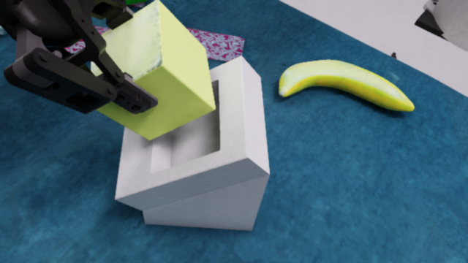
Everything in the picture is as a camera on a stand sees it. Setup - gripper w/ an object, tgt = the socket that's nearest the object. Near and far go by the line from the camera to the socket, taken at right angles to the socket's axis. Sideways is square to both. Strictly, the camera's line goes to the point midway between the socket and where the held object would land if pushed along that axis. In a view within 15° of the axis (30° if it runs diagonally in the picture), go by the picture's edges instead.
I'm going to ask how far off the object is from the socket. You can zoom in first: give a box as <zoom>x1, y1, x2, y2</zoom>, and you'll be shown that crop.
<zoom>80, 0, 310, 230</zoom>
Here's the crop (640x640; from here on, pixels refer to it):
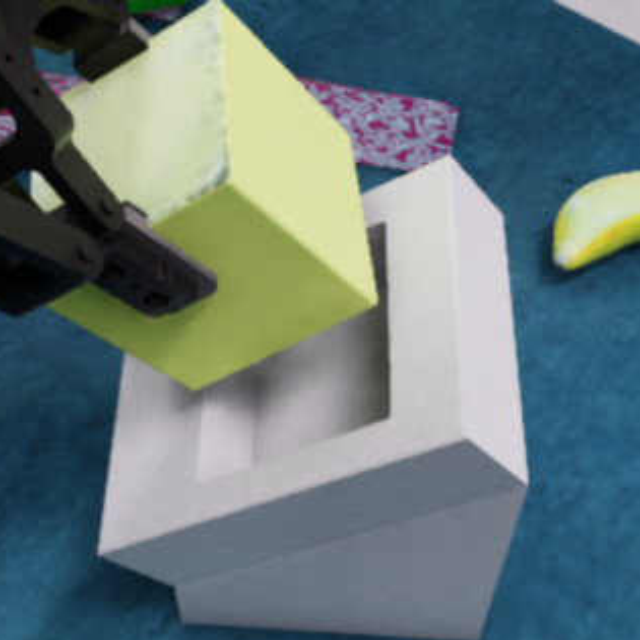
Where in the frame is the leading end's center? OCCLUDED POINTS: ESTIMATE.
(274, 261)
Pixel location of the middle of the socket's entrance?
(292, 350)
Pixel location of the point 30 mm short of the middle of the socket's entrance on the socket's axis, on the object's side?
(229, 304)
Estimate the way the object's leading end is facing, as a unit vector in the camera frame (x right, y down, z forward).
[0.49, 0.40, 0.77]
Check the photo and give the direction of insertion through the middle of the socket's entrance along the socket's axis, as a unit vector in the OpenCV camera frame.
[0.52, 0.44, 0.73]
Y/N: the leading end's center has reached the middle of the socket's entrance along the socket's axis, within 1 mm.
No
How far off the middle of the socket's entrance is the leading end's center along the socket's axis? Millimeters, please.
9 mm
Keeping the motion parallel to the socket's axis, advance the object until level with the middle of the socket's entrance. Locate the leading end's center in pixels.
(291, 275)
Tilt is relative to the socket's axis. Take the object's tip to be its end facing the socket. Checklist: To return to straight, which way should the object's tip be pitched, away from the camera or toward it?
The tip should be pitched 3° toward the camera.
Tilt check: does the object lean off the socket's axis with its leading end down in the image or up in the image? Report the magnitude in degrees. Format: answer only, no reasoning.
1° up
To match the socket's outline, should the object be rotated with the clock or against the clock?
with
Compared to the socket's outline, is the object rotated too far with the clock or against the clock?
against
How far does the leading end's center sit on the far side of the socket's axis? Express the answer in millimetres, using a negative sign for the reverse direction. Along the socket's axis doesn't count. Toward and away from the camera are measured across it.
24
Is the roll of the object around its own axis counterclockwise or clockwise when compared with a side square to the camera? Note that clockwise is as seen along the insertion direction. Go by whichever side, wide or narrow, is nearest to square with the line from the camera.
Clockwise
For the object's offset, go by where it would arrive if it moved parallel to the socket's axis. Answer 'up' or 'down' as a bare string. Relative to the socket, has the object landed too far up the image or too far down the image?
up
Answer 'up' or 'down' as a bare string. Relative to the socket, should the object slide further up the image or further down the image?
down
